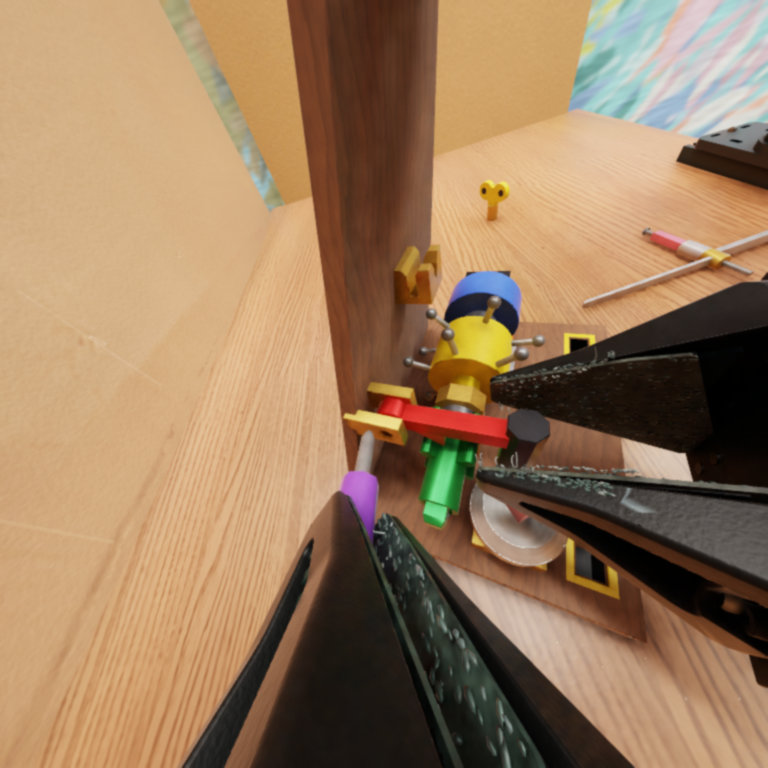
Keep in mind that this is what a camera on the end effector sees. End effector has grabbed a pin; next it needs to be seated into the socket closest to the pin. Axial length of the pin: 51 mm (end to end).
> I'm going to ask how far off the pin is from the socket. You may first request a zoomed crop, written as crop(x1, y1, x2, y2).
crop(300, 390, 420, 510)
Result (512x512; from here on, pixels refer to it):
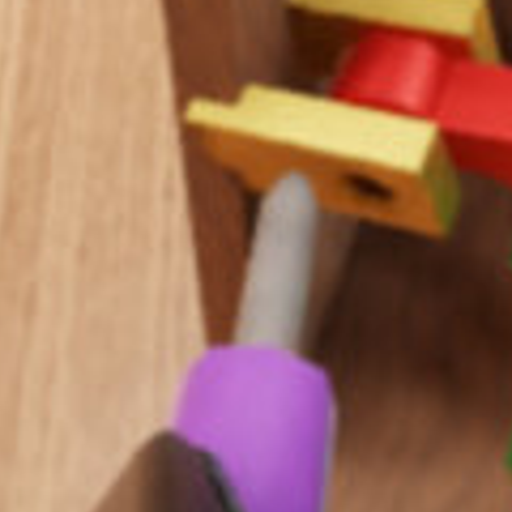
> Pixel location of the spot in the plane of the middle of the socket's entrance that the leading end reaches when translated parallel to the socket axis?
(305, 157)
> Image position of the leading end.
(295, 180)
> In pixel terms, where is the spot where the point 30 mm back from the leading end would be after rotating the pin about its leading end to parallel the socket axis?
(175, 472)
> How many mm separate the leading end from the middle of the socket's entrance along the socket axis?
2.7 mm
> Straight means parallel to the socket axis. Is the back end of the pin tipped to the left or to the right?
right
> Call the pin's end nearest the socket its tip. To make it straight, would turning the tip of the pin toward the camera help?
Yes
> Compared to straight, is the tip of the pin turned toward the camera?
No
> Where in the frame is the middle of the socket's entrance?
(365, 191)
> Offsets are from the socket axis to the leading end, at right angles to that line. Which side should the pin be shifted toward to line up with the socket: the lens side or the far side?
the far side
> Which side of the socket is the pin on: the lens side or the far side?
the lens side
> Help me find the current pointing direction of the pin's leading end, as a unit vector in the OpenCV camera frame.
[0.08, -0.58, 0.81]
